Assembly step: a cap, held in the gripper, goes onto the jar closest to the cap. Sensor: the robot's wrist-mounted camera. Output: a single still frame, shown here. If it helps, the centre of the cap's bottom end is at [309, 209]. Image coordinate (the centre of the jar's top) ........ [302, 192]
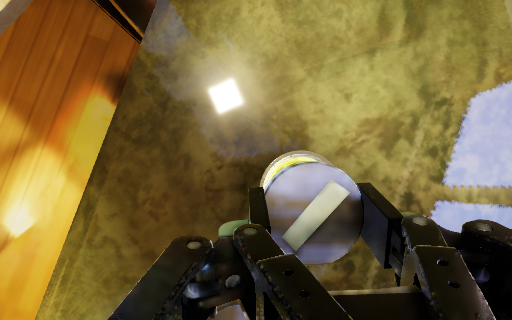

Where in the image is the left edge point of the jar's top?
[261, 192]

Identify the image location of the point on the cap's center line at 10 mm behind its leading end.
[312, 212]

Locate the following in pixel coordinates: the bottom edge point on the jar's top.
[303, 234]

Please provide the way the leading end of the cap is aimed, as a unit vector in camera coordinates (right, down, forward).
[-0.01, 0.01, 1.00]

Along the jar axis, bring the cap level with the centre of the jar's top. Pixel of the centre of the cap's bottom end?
[308, 209]

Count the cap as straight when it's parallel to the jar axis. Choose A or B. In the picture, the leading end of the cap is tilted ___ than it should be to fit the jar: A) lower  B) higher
B

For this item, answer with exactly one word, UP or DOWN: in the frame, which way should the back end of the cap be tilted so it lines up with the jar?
UP

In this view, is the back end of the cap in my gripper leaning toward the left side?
No

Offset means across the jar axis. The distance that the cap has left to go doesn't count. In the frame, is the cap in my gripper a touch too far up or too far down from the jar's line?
down

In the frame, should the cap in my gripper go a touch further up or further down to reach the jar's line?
up

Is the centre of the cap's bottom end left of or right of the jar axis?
right

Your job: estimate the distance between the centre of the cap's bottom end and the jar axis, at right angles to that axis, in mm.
8.2
